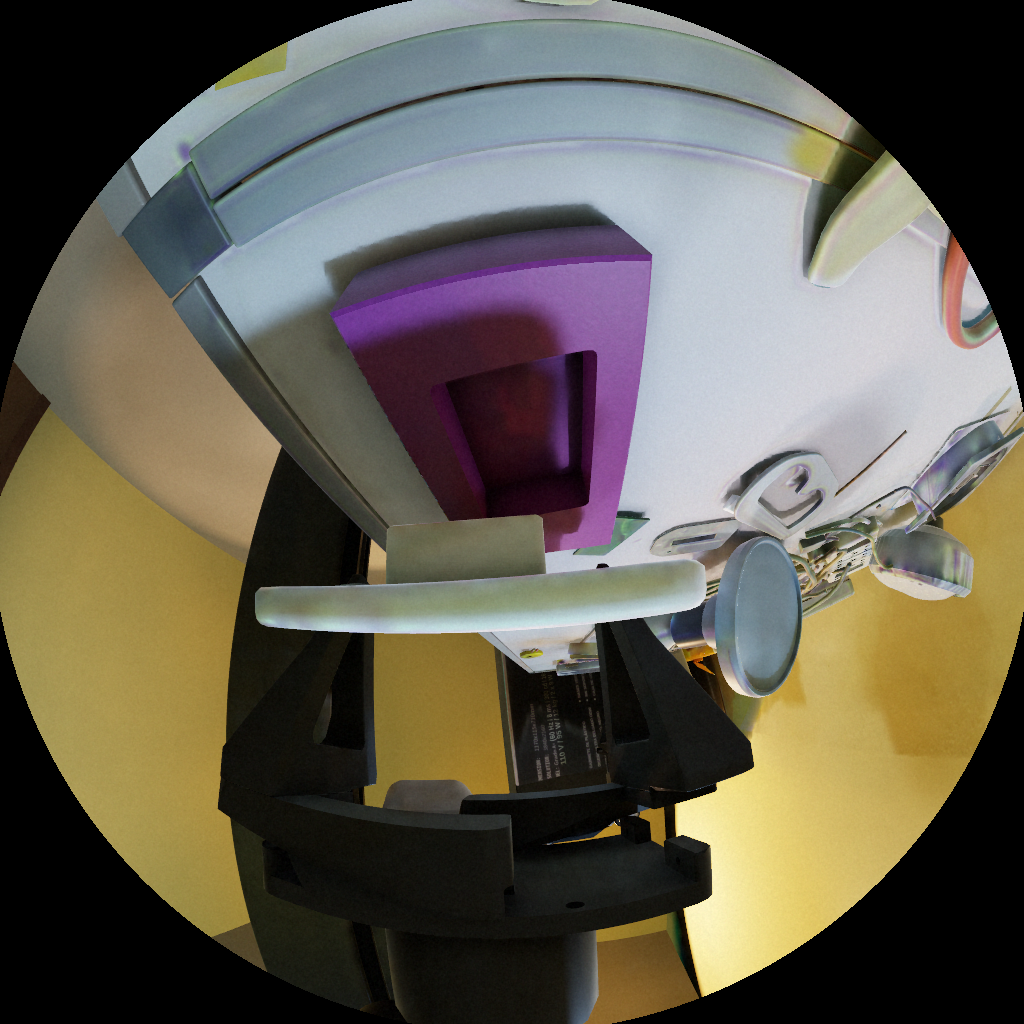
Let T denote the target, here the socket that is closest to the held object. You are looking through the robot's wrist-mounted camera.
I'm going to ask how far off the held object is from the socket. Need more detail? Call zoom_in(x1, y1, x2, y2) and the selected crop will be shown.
zoom_in(280, 220, 750, 690)
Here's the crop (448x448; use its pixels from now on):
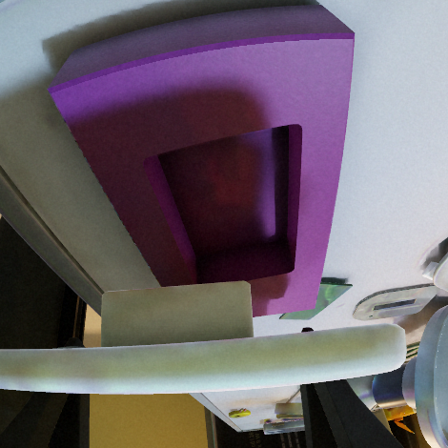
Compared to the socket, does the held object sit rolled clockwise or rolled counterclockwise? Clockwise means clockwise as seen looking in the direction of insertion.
Clockwise
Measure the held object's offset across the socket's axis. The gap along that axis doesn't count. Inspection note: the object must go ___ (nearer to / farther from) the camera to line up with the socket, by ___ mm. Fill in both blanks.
Nearer to, 18.3 mm
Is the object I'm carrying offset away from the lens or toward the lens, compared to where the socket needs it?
It's offset away from the lens.
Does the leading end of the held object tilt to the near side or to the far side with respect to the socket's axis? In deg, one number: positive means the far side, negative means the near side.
-12
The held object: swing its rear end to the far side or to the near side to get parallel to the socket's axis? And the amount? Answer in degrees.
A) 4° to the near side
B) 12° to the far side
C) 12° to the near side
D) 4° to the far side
C
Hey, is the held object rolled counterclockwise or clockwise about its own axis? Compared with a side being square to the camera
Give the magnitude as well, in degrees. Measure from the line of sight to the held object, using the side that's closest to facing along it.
Counterclockwise, 6°
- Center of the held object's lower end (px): (186, 310)
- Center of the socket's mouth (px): (236, 227)
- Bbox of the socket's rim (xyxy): [148, 124, 301, 289]
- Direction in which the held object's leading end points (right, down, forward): [-0.06, -0.95, 0.31]
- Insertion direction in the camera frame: [-0.07, -0.86, 0.51]
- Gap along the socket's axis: 1.56 cm
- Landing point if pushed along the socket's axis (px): (185, 266)
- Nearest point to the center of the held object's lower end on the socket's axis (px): (242, 275)
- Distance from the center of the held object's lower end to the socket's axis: 2.43 cm
